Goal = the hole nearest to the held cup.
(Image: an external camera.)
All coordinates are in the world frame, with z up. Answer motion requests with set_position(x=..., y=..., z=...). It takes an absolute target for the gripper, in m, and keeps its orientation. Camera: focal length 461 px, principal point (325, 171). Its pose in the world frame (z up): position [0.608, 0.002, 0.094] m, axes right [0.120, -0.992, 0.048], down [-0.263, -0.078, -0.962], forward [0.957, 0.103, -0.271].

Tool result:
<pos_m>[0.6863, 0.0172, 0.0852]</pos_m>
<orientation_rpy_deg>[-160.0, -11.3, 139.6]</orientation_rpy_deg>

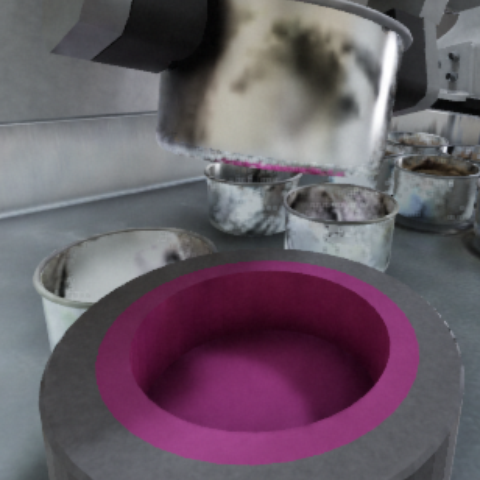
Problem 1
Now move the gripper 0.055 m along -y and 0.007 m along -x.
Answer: set_position(x=0.6793, y=-0.0378, z=0.0852)
